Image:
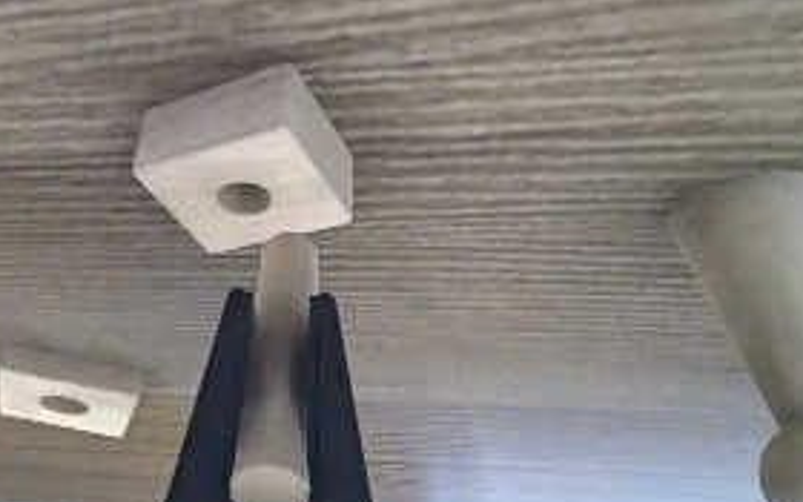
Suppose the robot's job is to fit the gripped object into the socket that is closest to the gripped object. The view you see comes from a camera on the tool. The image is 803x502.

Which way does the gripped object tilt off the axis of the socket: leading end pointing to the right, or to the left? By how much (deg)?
1° right
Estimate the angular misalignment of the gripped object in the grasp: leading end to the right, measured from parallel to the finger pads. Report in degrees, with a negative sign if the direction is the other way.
0
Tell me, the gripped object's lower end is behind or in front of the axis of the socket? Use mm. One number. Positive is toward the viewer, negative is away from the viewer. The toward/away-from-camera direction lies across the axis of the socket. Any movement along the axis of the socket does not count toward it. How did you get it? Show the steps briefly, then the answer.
Leading end at (290, 253), socket at (243, 200)
Gap along the axis ≈ 13.7 mm
Pushed straight in, it lands at (293, 186)
Its miss has a component of 17.7 px toward the viewer
Scale that way ≈ 3.43 px/mm
Offset = 17.7 / 3.43 = 5.2 mm
So: 5.2
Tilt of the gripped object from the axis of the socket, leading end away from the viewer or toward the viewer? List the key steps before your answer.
If it were straight, the gripped object would be seen about 57° from end-on
It's seen about 33° from end-on
Its tail end leans 57 - 33 = 24° toward the viewer, so its leading end points away from the viewer
So: away
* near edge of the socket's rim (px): (243, 183)
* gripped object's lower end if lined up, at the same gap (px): (236, 265)
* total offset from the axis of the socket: 10.0 mm
